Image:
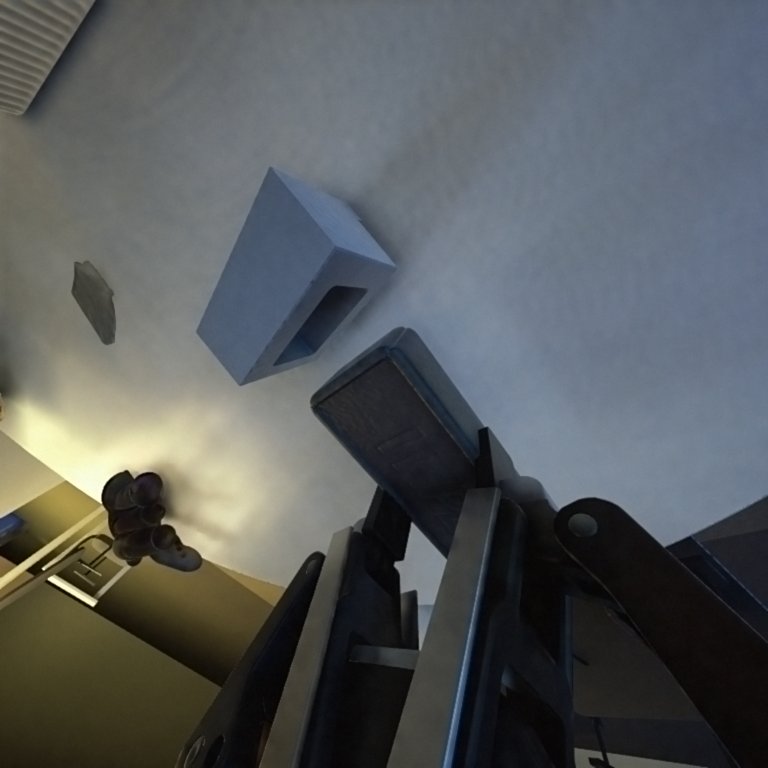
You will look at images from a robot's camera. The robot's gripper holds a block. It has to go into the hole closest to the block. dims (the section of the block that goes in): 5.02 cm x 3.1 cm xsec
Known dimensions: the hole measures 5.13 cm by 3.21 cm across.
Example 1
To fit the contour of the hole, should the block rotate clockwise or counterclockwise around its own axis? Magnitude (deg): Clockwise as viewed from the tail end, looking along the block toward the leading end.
Clockwise, 0.6 degrees

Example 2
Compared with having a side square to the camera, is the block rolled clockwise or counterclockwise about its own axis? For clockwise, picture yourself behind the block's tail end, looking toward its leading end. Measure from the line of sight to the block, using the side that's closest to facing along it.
Counterclockwise

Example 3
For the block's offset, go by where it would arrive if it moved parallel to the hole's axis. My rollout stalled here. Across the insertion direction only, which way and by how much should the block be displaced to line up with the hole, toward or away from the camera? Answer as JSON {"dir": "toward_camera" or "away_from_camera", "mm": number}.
{"dir": "away_from_camera", "mm": 12.3}

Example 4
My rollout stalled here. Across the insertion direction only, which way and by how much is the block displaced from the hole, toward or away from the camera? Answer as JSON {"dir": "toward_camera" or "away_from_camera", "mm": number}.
{"dir": "toward_camera", "mm": 12.3}

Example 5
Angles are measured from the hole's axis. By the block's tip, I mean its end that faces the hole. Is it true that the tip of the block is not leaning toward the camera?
No

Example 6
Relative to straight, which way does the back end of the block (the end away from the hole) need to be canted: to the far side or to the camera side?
Camera side

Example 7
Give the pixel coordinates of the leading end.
(354, 360)

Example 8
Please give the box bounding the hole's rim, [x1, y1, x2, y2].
[270, 284, 370, 367]

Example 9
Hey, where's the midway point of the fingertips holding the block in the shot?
(442, 458)

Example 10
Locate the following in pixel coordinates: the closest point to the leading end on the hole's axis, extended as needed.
(353, 367)

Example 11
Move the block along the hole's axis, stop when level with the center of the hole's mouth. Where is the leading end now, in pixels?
(318, 316)

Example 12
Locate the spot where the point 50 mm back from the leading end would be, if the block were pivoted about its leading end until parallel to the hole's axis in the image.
(429, 452)
